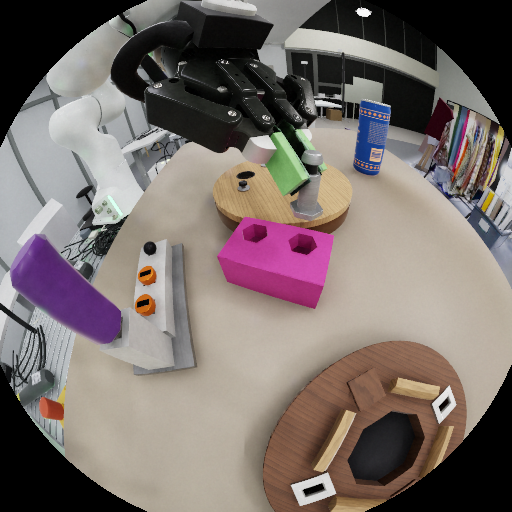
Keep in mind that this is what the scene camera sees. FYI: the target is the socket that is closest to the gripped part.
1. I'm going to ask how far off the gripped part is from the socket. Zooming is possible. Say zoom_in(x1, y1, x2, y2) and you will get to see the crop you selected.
zoom_in(210, 150, 400, 340)
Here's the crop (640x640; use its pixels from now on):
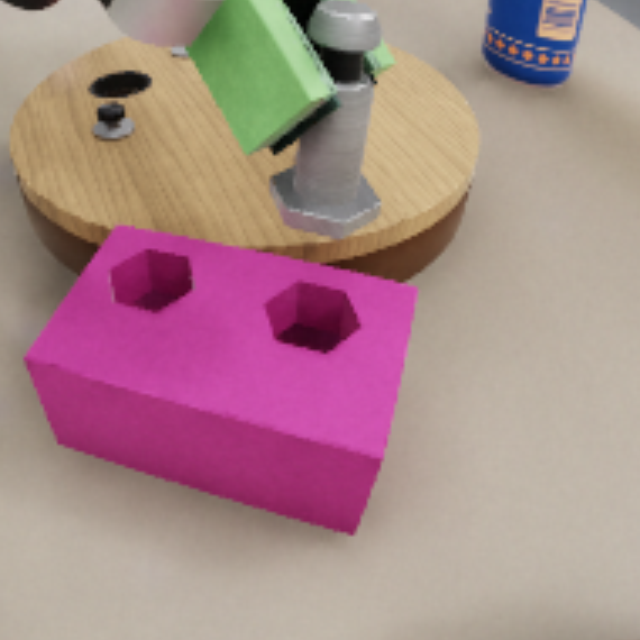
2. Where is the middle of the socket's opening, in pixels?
(312, 315)
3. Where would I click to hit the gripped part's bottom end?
(322, 208)
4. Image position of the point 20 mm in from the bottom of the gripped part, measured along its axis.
(335, 116)
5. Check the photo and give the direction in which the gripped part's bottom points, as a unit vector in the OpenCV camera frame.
[0.04, 0.66, 0.75]
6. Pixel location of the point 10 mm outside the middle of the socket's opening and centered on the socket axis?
(315, 282)
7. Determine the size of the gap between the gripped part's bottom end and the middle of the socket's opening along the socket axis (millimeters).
29.7
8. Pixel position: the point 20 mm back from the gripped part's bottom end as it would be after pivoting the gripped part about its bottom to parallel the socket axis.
(329, 117)
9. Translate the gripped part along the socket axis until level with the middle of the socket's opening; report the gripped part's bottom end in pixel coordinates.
(312, 315)
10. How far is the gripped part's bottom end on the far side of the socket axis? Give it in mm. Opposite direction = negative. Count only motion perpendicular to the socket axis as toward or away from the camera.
-0.2
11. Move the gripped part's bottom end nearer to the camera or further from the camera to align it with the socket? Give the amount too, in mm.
0.2 mm further
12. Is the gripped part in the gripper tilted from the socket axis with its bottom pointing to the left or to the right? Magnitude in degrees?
3° left
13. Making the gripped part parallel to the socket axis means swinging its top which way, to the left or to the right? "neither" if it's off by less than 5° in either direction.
neither
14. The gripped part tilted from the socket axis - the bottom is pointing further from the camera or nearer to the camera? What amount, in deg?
2° nearer
